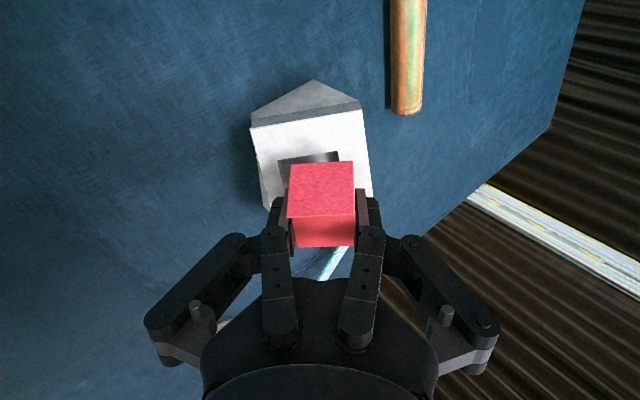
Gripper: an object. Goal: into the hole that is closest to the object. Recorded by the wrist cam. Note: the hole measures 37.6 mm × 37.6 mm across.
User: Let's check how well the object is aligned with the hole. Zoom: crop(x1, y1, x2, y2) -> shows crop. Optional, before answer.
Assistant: crop(250, 130, 410, 290)
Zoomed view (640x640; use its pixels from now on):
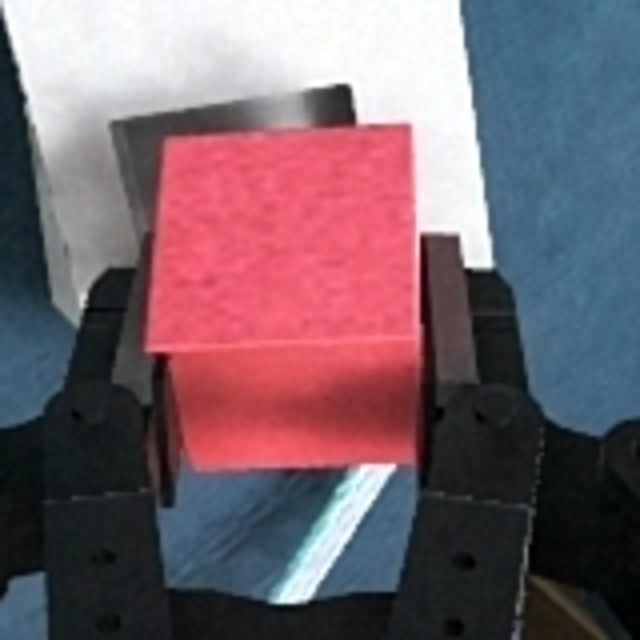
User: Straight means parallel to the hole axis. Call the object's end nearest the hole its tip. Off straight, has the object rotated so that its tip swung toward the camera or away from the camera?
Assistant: Toward the camera
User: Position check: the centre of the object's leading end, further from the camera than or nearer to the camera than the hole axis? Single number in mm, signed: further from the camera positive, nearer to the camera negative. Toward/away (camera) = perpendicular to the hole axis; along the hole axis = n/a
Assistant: -7
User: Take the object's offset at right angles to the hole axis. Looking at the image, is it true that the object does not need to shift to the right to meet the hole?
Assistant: Yes
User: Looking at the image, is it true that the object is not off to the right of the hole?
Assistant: No
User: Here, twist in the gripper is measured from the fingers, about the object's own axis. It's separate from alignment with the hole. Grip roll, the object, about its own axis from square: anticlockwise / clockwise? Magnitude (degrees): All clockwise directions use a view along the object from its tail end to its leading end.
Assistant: Anticlockwise, 5.8 degrees
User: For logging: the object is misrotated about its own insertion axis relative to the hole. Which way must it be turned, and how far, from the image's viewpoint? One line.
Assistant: counterclockwise 3.8 degrees
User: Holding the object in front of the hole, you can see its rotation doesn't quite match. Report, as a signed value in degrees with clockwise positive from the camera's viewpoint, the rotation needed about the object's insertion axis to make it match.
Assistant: -3.8 degrees
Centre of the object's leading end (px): (301, 201)
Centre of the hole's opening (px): (251, 214)
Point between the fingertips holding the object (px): (301, 308)
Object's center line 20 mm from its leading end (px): (298, 316)
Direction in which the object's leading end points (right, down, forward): [0.03, -0.84, 0.55]
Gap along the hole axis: 10 mm
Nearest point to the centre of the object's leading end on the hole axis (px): (247, 241)
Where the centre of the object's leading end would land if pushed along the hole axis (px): (302, 175)
